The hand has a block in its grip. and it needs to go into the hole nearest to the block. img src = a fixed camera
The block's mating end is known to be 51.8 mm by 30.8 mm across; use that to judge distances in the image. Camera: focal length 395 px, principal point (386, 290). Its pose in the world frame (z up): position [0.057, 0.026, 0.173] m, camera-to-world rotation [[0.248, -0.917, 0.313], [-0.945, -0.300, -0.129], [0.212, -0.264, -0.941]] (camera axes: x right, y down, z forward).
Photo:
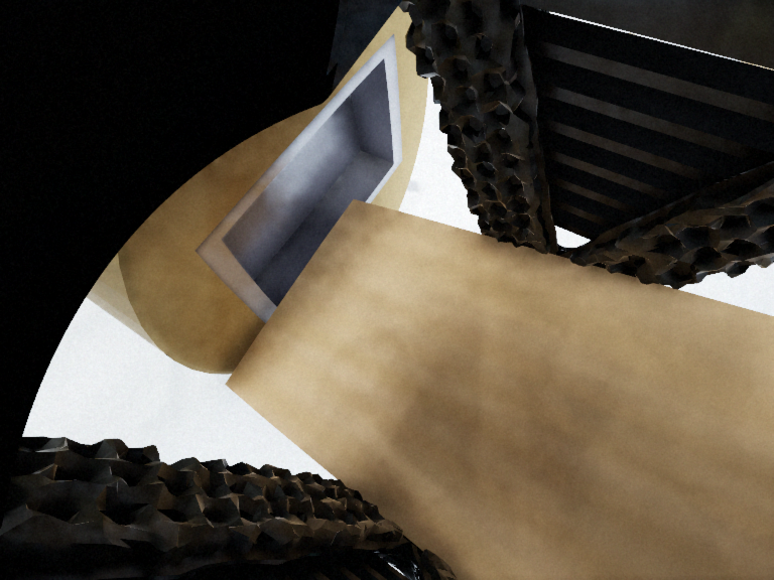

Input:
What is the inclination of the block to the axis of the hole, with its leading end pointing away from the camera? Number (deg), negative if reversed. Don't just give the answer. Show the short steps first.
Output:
If it were straight, the block would be seen about 67° from end-on
It's seen about 51° from end-on
Its rear end leans 67 - 51 = 16° towards the camera, so its leading end points away from the camera
So: +16
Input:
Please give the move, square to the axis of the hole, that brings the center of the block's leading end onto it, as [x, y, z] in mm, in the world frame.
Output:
[20.8, 1.4, 21.6]
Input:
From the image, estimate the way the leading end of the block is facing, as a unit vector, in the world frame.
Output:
[0.28, 0.76, -0.59]
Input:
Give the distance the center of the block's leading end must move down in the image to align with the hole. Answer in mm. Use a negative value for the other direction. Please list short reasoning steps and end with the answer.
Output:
Leading end at (324, 312), hole at (329, 192)
Gap along the axis ≈ 6.3 mm
Pushed straight in, it lands at (305, 301)
Its miss has a component of 107.2 px down in the image
Scale that way ≈ 4.07 px/mm
Offset = 107.2 / 4.07 = 26.3 mm
So: -26.3
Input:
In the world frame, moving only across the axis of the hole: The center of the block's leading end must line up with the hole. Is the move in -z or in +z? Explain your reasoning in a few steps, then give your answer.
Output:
Move down in the image ≈ -26.3 mm, along [-0.93, 0.17, -0.34]
Move away from the camera ≈ -14.4 mm, along [0.25, -0.41, -0.88]
z: -26.3 × -0.34 + -14.4 × -0.88 = 21.6 mm
So: +z
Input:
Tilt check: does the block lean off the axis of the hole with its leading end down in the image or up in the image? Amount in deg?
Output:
4 deg down
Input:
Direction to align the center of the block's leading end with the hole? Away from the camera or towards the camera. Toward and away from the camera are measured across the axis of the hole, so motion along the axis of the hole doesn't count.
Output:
towards
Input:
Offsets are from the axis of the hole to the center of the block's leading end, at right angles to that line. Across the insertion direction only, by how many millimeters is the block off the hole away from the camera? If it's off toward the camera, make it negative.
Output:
+14.4 mm
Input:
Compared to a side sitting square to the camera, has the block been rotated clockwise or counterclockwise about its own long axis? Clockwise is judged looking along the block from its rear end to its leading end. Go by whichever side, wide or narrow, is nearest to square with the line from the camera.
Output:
clockwise
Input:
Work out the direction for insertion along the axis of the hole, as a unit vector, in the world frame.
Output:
[0.29, 0.90, -0.34]
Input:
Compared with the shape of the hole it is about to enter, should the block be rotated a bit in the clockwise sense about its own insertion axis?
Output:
Yes
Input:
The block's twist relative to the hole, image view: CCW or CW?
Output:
CCW
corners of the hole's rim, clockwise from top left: (384, 55), (394, 164), (280, 312), (219, 239)
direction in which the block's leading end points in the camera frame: [-0.77, -0.33, 0.54]
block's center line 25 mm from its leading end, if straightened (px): (408, 359)
